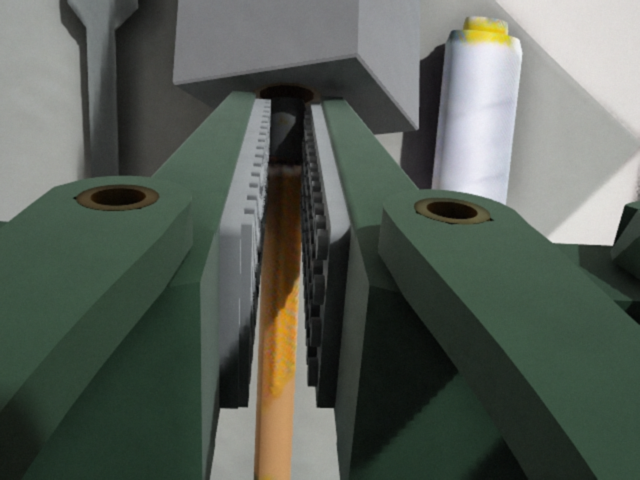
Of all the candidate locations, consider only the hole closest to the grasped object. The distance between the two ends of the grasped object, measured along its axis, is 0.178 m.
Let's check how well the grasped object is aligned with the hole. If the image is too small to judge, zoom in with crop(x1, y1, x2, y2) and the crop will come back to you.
crop(170, 30, 360, 220)
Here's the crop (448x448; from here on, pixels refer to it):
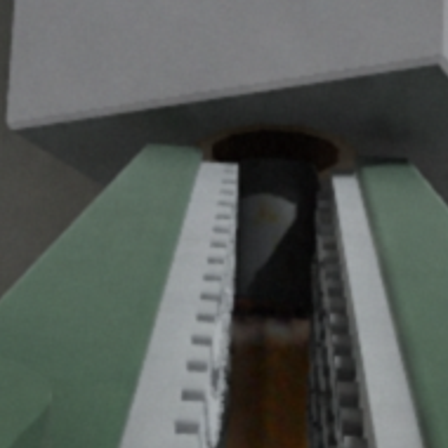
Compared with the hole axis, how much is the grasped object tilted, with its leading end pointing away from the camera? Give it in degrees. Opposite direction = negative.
-16.8
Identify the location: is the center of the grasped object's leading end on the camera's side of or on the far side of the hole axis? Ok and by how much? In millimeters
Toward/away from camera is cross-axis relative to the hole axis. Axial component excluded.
camera's side, 2 mm
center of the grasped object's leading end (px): [277, 161]
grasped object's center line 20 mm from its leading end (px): [267, 397]
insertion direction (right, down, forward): [0.03, -0.99, 0.15]
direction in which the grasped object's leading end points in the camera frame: [0.05, -0.99, -0.15]
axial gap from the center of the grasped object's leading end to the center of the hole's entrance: 1 mm
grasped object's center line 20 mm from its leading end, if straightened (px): [268, 393]
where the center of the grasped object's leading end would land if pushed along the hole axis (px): [278, 146]
